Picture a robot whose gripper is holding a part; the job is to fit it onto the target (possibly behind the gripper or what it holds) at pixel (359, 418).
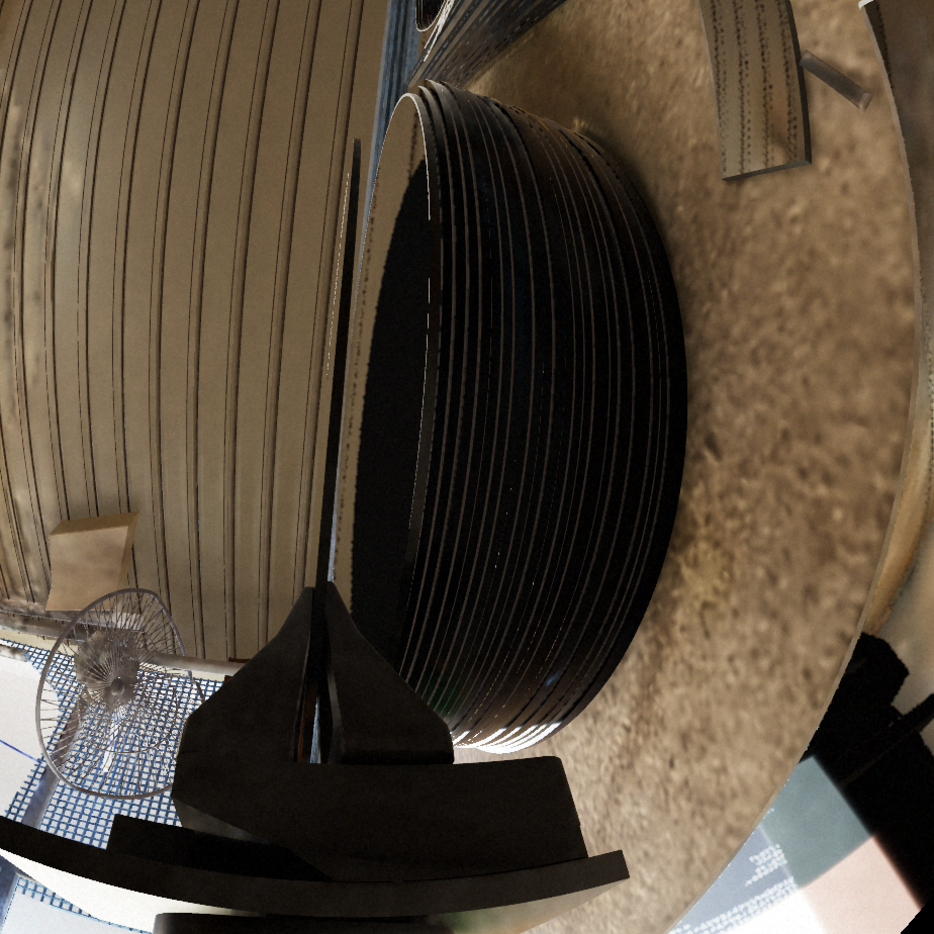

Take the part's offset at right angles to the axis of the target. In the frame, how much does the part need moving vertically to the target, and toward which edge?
26 mm, toward the top edge
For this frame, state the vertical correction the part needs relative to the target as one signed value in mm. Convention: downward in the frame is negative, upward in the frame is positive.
+26 mm
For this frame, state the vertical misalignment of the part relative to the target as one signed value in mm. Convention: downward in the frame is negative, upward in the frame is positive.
-26 mm
